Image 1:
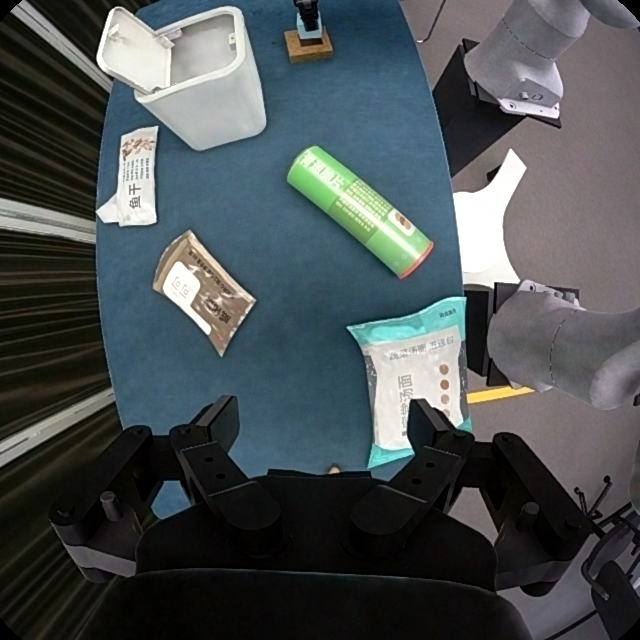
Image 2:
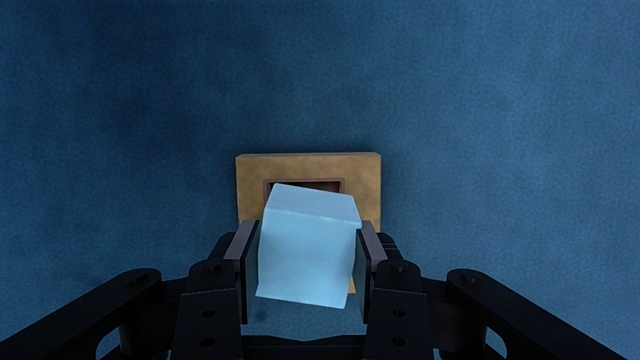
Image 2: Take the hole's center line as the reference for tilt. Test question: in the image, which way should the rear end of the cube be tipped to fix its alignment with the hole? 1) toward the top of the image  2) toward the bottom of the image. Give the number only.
1
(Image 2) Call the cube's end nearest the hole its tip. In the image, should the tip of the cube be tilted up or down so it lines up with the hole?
down
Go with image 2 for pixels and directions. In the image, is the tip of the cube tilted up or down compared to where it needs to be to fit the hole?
up
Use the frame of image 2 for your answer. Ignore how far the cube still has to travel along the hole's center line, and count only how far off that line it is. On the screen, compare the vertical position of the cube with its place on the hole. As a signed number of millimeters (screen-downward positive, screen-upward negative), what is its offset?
-2 mm
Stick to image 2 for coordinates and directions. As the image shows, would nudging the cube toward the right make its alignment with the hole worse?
Yes
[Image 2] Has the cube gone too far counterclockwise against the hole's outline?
No
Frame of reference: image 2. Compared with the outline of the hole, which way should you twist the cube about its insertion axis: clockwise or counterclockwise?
Twist it counterclockwise.
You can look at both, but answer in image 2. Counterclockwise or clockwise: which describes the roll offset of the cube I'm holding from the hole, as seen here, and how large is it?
Clockwise, 11°.
